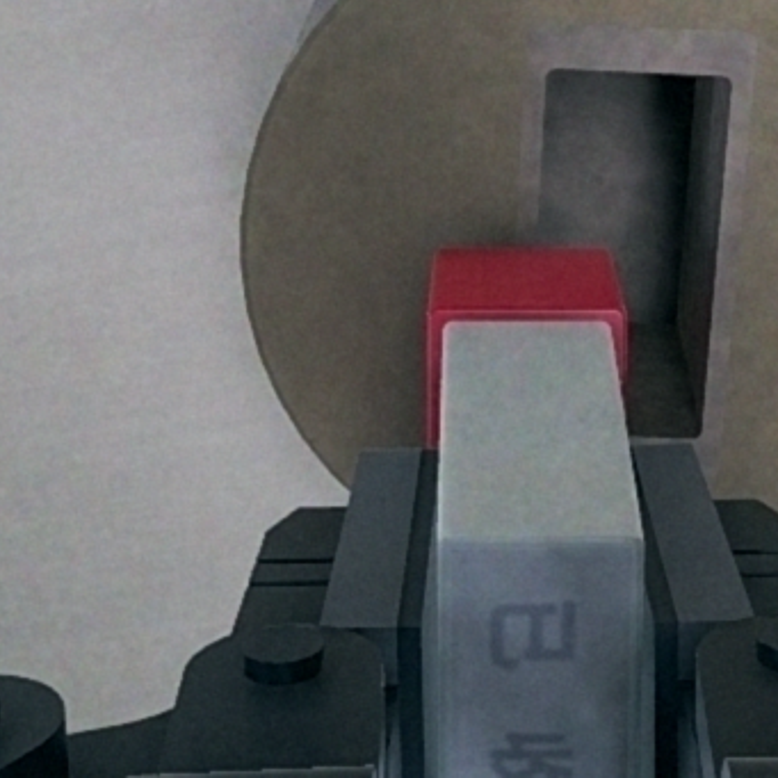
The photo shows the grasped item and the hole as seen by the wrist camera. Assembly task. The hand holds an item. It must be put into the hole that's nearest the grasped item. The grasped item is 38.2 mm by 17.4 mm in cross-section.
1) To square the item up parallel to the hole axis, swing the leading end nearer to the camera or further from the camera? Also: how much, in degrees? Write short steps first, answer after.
If it were straight, the item would be seen about 27° from end-on
It's seen about 20° from end-on
Its rear end leans 27 - 20 = 7° nearer to the camera, so its leading end points further from the camera
So: 7° nearer
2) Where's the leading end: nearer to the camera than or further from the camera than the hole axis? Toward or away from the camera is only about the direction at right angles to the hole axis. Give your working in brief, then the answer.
Leading end at (521, 432), hole at (626, 259)
Gap along the axis ≈ 4.1 mm
Pushed straight in, it lands at (521, 414)
Its miss has a component of 145.3 px further from the camera
Scale that way ≈ 9.12 px/mm
Offset = 145.3 / 9.12 = 15.9 mm
So: further
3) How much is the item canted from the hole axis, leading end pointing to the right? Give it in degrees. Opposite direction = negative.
-1
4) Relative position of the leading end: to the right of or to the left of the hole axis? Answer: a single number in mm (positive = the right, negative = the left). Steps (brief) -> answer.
Leading end at (521, 432), hole at (626, 259)
Gap along the axis ≈ 4.1 mm
Pushed straight in, it lands at (521, 414)
Its miss has a component of 117.7 px to the left
Scale that way ≈ 9.91 px/mm
Offset = 117.7 / 9.91 = 11.9 mm
So: -11.9
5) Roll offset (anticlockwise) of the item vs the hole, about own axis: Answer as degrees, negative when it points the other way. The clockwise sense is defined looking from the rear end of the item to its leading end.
+2
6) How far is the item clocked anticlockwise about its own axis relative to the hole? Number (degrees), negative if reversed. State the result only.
+2
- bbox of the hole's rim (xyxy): [526, 67, 732, 439]
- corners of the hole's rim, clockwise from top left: (546, 67), (732, 76), (701, 439), (526, 432)
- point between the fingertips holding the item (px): (529, 591)
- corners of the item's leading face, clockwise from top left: (434, 246), (611, 247), (605, 611), (434, 611)
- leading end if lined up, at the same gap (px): (628, 275)
